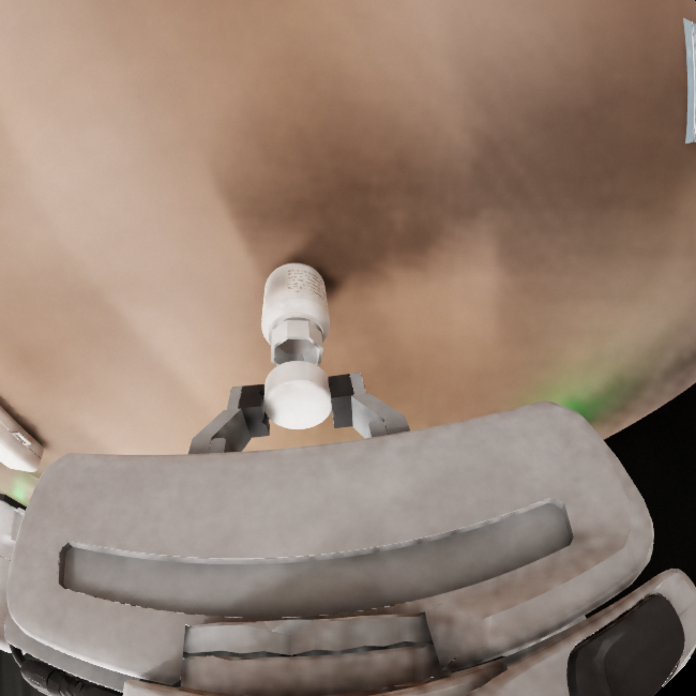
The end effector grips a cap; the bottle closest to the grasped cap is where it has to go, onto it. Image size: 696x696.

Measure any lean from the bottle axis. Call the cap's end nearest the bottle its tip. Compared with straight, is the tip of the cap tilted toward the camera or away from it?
The tip is tilted 10° away from the camera.
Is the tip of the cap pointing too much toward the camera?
No
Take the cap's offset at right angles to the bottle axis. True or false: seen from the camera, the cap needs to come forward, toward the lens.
True
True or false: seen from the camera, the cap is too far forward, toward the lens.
False
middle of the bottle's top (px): [296, 355]
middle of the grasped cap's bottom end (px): [297, 385]
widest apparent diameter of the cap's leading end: 64 px
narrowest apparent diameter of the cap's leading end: 48 px
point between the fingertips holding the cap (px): [297, 389]
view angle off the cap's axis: 42°
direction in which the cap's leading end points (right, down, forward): [-0.09, -0.53, 0.84]
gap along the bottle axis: 6.5 mm
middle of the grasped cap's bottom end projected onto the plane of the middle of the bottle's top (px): [297, 375]
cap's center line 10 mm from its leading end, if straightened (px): [298, 403]
